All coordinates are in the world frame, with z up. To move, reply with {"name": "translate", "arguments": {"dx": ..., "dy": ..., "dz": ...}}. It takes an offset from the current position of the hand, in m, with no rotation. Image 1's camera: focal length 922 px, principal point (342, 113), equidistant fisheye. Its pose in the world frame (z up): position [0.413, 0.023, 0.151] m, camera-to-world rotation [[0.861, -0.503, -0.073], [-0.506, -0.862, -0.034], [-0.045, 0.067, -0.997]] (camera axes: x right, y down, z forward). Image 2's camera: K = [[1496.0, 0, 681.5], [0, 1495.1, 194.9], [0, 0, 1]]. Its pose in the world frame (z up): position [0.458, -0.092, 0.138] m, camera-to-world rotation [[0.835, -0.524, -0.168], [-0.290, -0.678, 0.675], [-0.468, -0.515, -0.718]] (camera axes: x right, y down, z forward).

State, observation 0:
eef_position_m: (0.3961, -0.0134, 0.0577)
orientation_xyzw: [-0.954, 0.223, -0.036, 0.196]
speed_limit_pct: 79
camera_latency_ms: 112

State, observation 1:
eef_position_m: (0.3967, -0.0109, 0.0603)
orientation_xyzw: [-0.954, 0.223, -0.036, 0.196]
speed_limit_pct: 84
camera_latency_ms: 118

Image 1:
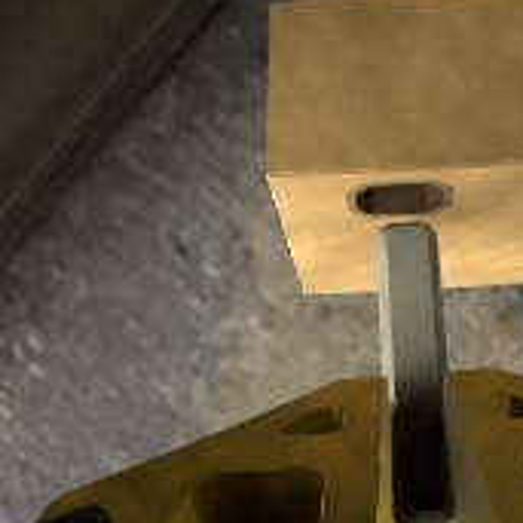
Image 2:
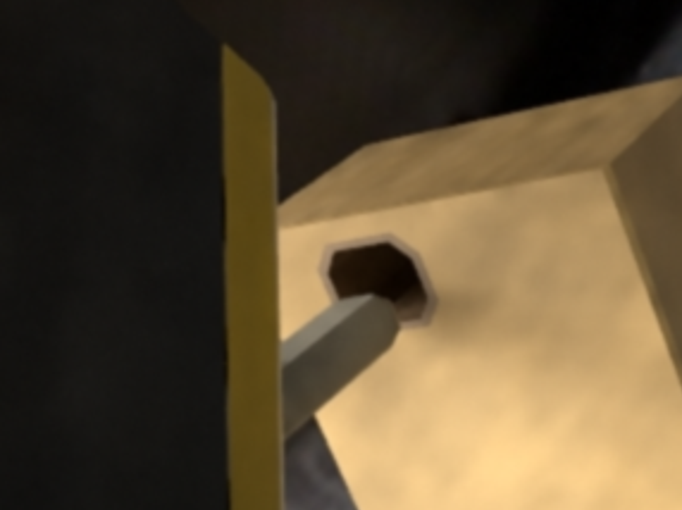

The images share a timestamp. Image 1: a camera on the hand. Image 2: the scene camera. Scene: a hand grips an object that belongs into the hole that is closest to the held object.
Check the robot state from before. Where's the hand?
(0.3967, -0.0109, 0.0603)
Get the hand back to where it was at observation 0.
{"name": "translate", "arguments": {"dx": -0.0006, "dy": -0.0025, "dz": -0.0026}}
